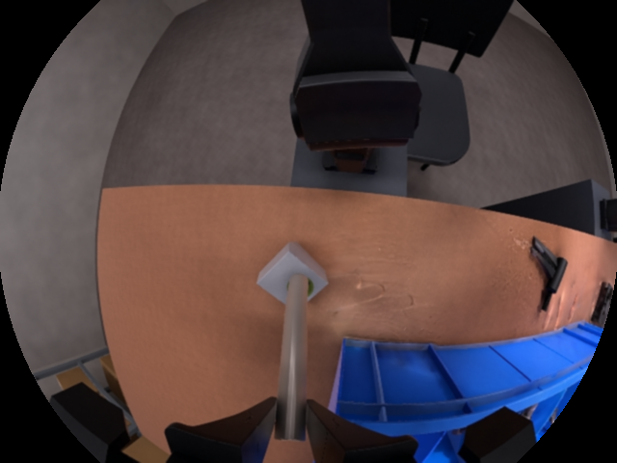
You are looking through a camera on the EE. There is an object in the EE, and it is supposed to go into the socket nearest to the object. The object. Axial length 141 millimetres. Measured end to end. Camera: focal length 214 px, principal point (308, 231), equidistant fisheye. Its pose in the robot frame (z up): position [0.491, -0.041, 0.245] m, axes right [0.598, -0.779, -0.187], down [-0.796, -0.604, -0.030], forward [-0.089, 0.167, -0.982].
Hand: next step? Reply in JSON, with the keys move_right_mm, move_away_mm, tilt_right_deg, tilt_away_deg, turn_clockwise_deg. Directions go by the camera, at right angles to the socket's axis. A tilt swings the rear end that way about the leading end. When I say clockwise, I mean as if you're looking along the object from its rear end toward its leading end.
{"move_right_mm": 0.9, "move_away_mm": 14.5, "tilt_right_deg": 6, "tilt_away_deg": -14, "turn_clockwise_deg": 0}
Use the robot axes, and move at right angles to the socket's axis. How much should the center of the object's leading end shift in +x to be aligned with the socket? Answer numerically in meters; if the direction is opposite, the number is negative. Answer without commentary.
-0.0104
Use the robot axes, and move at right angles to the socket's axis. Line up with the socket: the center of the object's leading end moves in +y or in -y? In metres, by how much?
0.0087 m -y
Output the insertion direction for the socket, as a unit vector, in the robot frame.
[0.12, 0.40, -0.91]
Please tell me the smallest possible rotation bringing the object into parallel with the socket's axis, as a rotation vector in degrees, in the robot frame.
[-5, 13, 5]
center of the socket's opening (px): (300, 287)
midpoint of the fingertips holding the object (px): (294, 402)
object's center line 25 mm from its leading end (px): (297, 299)
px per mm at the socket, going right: 1.0
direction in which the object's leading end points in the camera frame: [0.01, -0.54, 0.84]
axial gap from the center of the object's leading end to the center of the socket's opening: 0.0076 m
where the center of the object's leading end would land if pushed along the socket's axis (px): (298, 275)
